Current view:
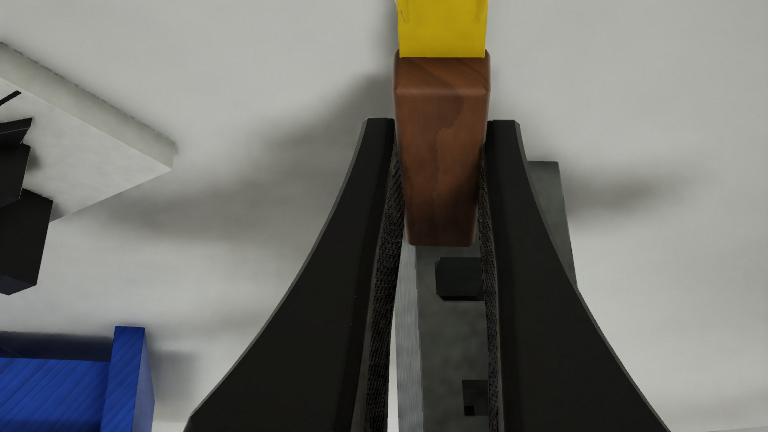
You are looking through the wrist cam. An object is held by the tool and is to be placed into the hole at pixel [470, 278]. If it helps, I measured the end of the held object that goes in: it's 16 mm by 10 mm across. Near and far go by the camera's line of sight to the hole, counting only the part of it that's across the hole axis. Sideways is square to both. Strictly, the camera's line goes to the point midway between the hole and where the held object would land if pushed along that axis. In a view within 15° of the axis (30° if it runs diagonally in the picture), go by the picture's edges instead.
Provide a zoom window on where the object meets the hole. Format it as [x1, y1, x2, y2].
[340, 70, 600, 330]
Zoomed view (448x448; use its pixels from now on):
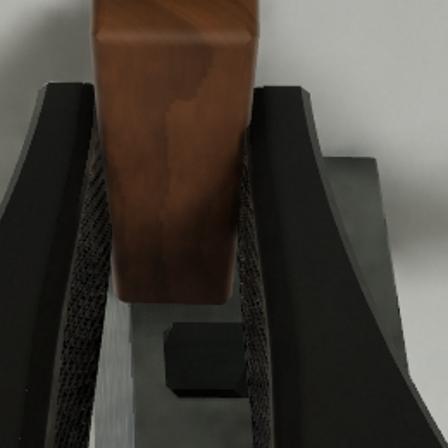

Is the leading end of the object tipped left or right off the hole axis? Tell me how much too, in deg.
right, 8°

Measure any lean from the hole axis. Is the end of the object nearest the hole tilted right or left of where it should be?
right

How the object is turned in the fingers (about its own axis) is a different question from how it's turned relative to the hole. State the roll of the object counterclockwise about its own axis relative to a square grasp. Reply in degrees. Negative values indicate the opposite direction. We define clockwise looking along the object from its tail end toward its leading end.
0

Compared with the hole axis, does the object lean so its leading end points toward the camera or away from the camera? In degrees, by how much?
away, 4°

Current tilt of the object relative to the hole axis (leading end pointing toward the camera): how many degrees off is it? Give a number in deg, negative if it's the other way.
-4

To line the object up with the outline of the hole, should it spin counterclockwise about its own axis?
yes

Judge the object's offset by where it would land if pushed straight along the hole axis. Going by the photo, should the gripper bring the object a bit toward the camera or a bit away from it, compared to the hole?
A bit toward the camera, 3.8 mm.

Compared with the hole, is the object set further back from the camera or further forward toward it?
Further back

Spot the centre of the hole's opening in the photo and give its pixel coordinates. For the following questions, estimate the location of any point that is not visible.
(225, 359)

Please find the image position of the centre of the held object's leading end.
(173, 275)

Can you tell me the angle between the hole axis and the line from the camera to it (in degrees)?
25°

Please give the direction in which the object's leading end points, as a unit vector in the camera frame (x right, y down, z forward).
[0.07, 0.44, 0.89]

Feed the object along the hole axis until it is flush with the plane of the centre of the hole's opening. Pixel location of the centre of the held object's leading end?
(162, 306)
